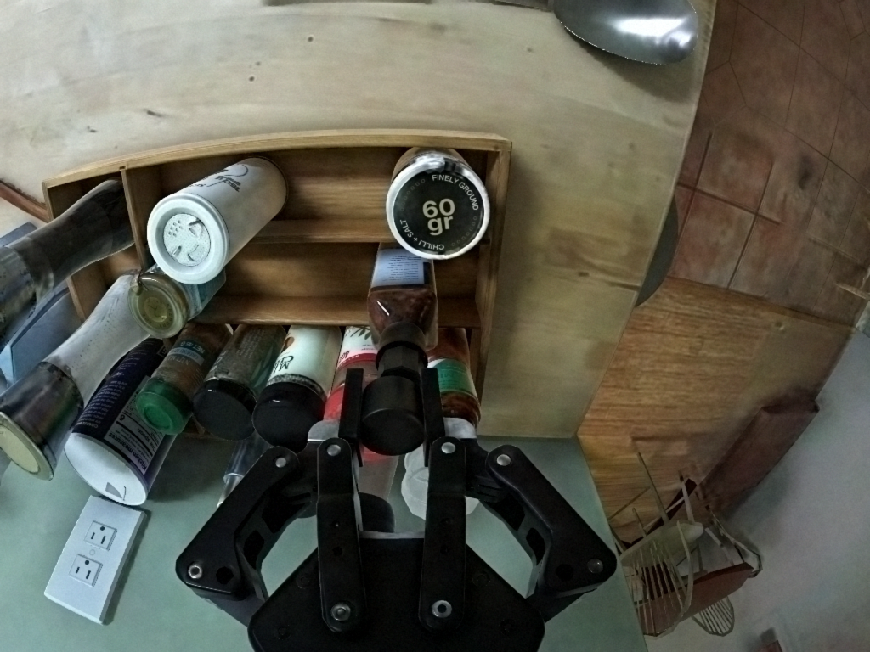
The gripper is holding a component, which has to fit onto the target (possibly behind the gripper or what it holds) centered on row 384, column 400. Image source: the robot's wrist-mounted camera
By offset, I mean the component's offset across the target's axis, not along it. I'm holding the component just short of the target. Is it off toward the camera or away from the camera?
It's off toward the camera.

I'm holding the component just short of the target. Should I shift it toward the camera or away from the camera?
I should shift it away from the camera.

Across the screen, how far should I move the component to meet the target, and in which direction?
3 mm to the right

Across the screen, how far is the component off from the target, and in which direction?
3 mm to the left

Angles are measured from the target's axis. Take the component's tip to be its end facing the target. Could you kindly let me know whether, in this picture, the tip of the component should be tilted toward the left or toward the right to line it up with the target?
The tip should be tilted toward the right.
